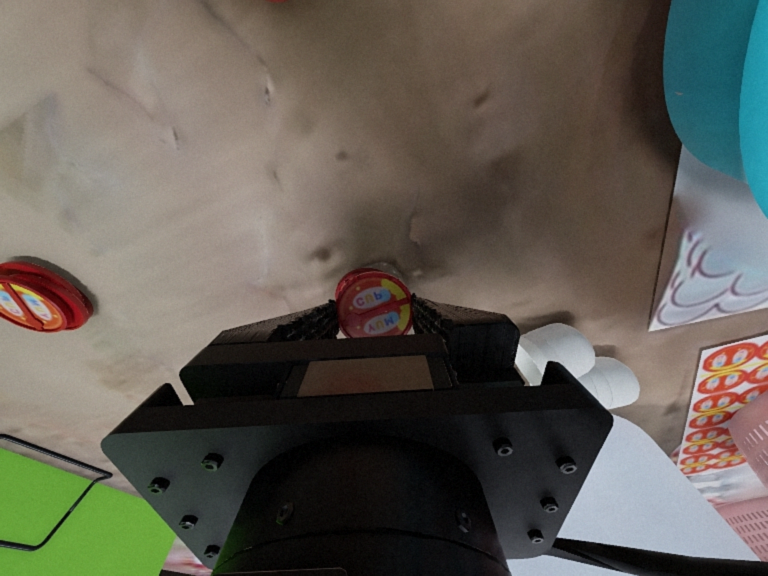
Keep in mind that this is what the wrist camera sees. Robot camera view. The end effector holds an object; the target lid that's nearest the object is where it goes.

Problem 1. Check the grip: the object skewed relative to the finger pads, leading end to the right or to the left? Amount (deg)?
Unclear from this view: probably between 12.0° left and 22.0° right. A closer look or another angle would help.

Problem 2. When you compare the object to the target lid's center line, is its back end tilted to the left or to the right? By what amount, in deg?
left, 2.1°

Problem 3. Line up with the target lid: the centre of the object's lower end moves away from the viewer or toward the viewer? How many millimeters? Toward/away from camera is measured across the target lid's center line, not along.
away, 14.7 mm

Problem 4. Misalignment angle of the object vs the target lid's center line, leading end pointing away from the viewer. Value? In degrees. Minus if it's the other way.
21.1

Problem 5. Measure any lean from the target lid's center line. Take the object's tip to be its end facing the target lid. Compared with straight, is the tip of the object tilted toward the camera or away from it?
The tip is tilted 21.1° away from the camera.
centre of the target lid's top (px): (367, 298)
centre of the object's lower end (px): (375, 310)
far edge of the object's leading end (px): (372, 346)
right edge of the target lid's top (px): (399, 300)
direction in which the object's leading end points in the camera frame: [0.00, -0.22, 0.98]
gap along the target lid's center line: 31.6 mm
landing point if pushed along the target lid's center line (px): (376, 283)
